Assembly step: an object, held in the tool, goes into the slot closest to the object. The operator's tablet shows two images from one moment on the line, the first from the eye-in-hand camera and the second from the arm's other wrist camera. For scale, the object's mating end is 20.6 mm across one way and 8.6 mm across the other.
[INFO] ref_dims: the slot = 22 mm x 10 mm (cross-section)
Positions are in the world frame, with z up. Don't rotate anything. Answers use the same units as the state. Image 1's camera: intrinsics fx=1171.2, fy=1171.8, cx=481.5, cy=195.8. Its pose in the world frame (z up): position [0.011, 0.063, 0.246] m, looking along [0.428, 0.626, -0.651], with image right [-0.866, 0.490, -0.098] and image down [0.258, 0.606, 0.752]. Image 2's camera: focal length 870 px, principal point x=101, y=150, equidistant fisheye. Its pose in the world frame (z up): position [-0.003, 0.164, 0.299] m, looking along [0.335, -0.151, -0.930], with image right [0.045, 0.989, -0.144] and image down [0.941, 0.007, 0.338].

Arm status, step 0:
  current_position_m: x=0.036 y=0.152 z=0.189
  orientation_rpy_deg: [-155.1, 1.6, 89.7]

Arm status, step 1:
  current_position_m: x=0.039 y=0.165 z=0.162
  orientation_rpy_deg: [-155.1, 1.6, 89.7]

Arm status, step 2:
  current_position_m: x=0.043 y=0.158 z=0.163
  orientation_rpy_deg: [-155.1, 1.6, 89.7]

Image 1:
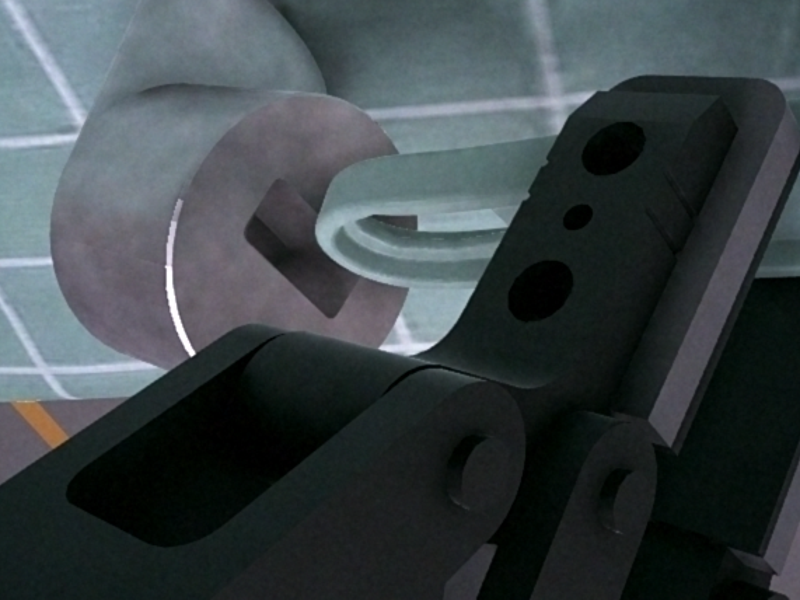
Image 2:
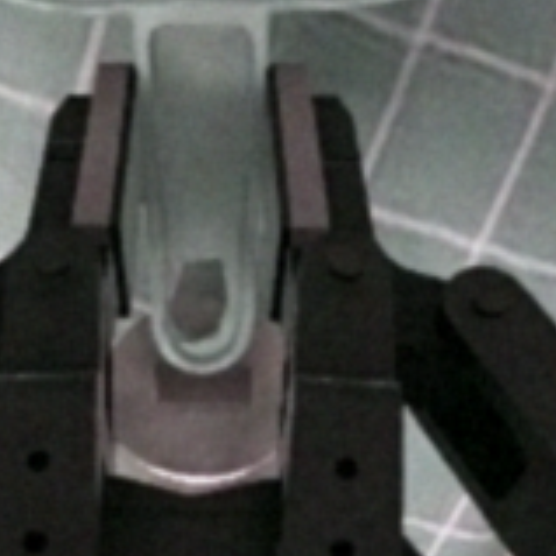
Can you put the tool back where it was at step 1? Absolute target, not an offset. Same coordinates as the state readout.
x=0.039 y=0.165 z=0.162
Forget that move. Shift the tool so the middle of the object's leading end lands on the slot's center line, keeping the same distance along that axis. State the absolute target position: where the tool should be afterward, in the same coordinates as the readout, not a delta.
x=0.045 y=0.158 z=0.166
